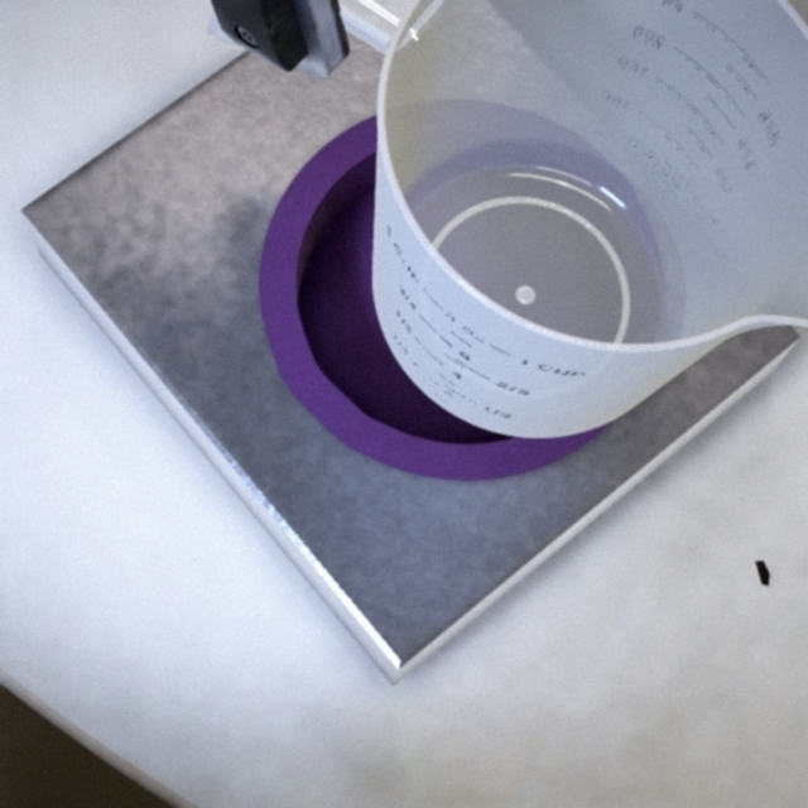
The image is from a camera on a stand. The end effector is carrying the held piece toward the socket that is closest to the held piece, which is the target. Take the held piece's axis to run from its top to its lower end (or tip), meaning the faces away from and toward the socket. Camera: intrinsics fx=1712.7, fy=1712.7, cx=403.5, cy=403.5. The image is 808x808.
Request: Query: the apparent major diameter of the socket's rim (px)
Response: 333 px
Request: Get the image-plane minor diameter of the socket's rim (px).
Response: 310 px
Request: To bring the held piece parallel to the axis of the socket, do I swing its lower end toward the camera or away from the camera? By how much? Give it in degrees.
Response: Away, 1°
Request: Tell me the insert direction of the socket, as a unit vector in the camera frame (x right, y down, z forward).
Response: [-0.05, 0.29, 0.96]
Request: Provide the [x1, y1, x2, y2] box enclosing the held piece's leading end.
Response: [383, 166, 663, 433]
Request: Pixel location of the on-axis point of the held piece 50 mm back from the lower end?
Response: [572, 205]
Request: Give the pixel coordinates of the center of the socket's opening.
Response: [462, 282]
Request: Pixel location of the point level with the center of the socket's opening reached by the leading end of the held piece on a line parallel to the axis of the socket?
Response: [521, 305]
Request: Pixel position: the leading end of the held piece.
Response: [524, 296]
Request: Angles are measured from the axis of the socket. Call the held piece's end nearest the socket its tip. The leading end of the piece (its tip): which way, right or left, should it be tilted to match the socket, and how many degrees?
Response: Right, 4°
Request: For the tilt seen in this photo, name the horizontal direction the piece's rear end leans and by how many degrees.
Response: Right, 4°
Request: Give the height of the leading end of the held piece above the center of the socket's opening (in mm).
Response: 5.7 mm
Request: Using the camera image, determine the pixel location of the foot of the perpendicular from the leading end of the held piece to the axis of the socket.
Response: [464, 273]
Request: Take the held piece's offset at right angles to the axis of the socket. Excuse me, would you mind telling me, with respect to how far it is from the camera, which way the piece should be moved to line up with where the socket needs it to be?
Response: Farther from the camera
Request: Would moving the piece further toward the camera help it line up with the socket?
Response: No
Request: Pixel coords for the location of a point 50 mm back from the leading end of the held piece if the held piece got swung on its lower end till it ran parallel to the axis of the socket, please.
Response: [555, 205]
